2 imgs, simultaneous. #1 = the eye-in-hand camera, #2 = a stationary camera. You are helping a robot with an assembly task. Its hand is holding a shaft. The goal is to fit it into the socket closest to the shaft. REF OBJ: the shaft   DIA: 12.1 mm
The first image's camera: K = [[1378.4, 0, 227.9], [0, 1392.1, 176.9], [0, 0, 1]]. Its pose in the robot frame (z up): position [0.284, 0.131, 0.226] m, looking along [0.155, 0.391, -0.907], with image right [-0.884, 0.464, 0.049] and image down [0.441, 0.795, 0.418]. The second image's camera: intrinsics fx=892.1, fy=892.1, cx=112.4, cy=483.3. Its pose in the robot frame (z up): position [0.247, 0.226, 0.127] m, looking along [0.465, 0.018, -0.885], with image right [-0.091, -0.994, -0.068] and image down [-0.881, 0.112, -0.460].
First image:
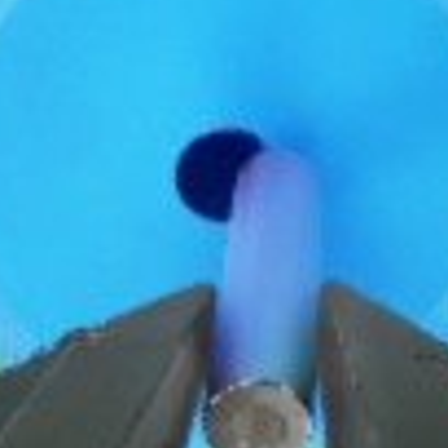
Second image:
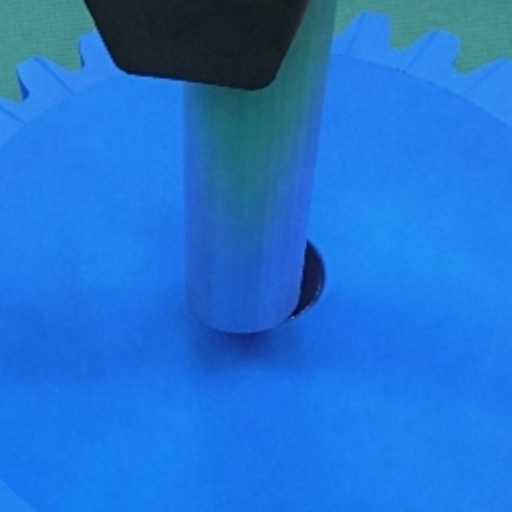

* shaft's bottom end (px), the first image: (279, 187)
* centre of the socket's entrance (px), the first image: (226, 176)
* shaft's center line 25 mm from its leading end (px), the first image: (270, 283)
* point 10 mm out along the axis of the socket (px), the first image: (230, 207)
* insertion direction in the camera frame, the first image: [-0.05, -0.42, 0.91]
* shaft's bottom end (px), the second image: (241, 295)
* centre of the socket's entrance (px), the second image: (259, 271)
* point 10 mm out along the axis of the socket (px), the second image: (266, 207)
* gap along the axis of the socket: 4.1 mm
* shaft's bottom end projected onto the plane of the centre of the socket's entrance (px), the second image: (239, 319)
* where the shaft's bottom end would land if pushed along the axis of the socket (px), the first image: (276, 175)

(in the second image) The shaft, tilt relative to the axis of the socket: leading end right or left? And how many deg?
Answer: 1 degree right

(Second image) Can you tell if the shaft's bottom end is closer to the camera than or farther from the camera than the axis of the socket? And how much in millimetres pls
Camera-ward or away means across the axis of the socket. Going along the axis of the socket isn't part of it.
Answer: 7.0 mm closer

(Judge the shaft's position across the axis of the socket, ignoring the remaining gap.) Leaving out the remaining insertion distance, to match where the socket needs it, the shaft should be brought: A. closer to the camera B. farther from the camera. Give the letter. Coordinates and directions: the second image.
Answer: B

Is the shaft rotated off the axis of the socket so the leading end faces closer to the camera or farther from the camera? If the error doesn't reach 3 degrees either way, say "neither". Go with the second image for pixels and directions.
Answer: closer

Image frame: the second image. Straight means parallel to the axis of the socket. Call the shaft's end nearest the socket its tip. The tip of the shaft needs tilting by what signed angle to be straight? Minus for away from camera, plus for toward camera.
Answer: -8°
